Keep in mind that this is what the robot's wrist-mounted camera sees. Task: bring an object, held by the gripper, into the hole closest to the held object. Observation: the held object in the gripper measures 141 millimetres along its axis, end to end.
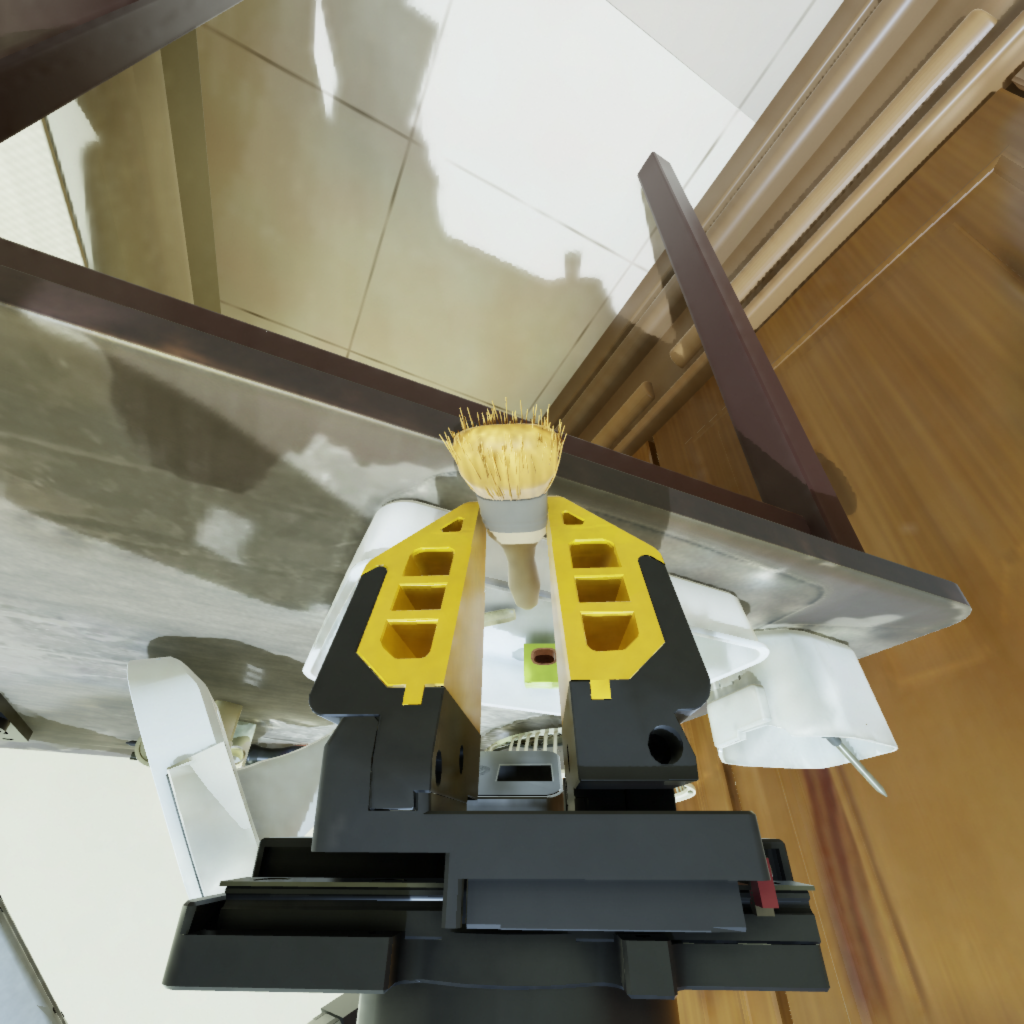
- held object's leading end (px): [527, 605]
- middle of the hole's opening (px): [544, 656]
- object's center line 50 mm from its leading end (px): [522, 569]
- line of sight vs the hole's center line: 9°
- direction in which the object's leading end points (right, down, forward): [0.06, 0.43, 0.90]
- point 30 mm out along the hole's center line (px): [544, 648]
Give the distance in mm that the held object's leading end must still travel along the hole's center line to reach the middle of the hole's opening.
Hard to tell when looking along the axis: probably 102 to 139 mm. A side view would settle it.
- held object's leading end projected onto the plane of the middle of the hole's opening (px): [531, 652]
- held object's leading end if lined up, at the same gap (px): [546, 610]
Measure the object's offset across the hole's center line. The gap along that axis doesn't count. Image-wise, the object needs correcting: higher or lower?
Lower
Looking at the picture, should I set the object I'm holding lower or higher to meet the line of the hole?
lower
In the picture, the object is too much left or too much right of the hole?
Too much left
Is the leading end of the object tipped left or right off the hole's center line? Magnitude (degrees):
right, 1°
